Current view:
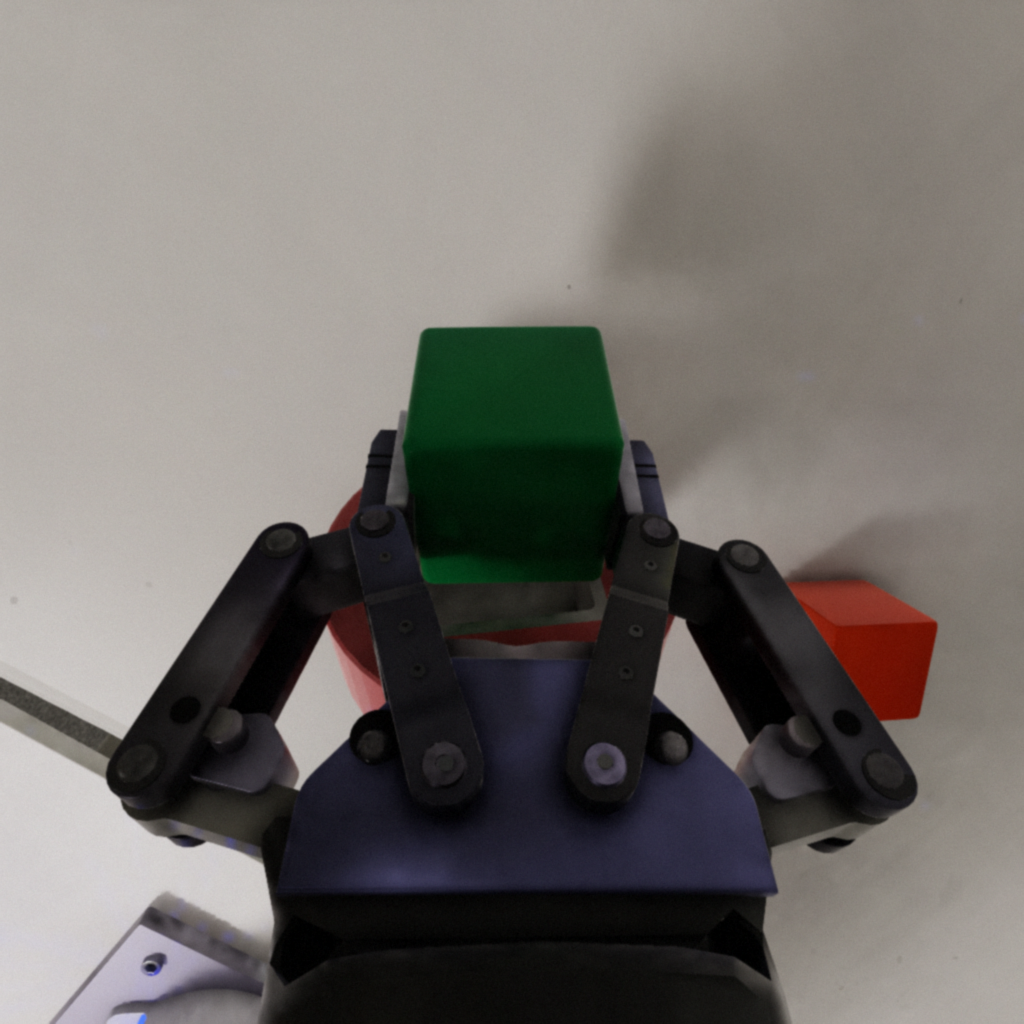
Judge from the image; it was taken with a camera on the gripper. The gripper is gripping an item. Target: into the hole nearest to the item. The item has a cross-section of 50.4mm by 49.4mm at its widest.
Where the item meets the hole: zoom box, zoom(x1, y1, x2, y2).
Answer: zoom(330, 320, 750, 740)
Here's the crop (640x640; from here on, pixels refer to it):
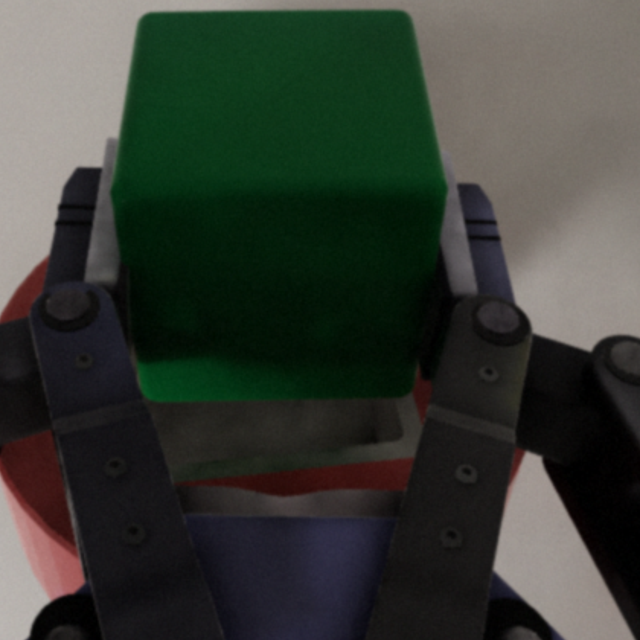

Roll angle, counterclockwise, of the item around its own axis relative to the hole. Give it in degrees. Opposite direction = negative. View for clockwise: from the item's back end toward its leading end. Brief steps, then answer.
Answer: Across its leading end, its midline runs from (152, 304) to (400, 302)
Matched to the hole, that would run from (151, 315) to (397, 291)
So it's rolled about 7° clockwise
Answer: -7

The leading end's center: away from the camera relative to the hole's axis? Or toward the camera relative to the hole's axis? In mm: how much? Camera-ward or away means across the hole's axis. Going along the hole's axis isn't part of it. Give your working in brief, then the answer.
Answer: Leading end at (276, 303), hole at (259, 351)
Gap along the axis ≈ 13.1 mm
Pushed straight in, it lands at (275, 347)
Its miss has a component of 4.7 px away from the camera
Scale that way ≈ 3.66 px/mm
Offset = 4.7 / 3.66 = 1.3 mm
Answer: Away, 1.3 mm

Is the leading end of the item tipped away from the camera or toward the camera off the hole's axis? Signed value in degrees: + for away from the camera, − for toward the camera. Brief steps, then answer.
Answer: Leading end at (276, 303)
50 mm back along its center line: (277, 89)
If it were straight, that would be at (281, 88)
The difference has a component of 1.9 px toward the camera
At about 3.54 px/mm, that's 1.9 / 3.54 = 0.5 mm
Its back end leans asin(0.5 / 50) = 1° that way, so its leading end points away from the camera
Answer: 1

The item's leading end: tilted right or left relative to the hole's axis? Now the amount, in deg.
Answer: Right, 1°

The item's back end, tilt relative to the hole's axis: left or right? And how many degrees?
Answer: Left, 1°

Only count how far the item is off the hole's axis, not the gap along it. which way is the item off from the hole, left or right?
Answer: right

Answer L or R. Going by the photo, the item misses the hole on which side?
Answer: R
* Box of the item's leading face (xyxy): [141, 217, 414, 406]
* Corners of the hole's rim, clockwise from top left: (132, 274), (355, 256), (407, 440), (141, 468)
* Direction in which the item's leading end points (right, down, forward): [0.00, 0.69, 0.72]
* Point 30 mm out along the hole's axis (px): (260, 244)
